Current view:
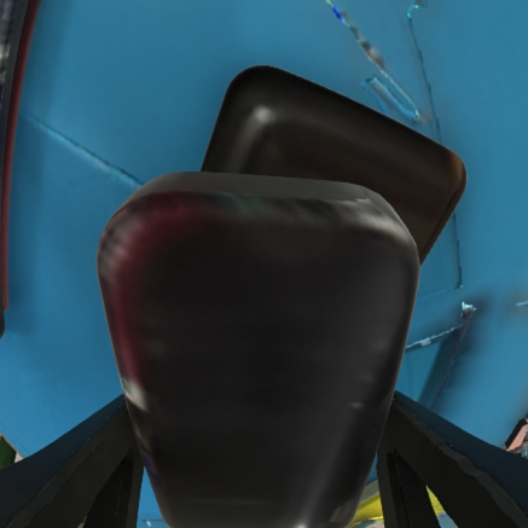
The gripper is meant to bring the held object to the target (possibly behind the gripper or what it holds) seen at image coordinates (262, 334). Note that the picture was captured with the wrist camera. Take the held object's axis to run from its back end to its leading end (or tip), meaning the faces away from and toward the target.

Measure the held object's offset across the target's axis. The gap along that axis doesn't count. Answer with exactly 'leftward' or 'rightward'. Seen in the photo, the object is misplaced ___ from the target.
rightward
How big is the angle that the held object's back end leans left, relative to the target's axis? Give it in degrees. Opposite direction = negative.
-1
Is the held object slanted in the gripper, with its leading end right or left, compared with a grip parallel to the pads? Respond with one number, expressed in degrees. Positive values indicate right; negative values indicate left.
0
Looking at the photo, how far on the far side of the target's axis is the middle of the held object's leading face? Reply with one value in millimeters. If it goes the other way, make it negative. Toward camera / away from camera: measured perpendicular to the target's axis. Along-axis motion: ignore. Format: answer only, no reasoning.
7.5
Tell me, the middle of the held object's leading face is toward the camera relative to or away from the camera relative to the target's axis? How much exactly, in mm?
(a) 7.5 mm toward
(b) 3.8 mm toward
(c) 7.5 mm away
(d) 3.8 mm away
c
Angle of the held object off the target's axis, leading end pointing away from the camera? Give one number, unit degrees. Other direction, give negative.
-1
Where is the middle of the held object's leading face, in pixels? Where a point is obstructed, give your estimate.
(267, 403)
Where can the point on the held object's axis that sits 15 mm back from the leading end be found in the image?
(269, 450)
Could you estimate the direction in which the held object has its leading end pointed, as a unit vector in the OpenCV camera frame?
[0.01, -0.47, 0.88]
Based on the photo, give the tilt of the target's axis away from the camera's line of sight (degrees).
37 degrees
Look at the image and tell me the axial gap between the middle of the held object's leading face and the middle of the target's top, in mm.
20.0 mm
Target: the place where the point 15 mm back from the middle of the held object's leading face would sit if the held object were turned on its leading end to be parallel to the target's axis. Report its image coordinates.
(268, 449)
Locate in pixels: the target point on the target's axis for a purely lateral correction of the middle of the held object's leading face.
(262, 382)
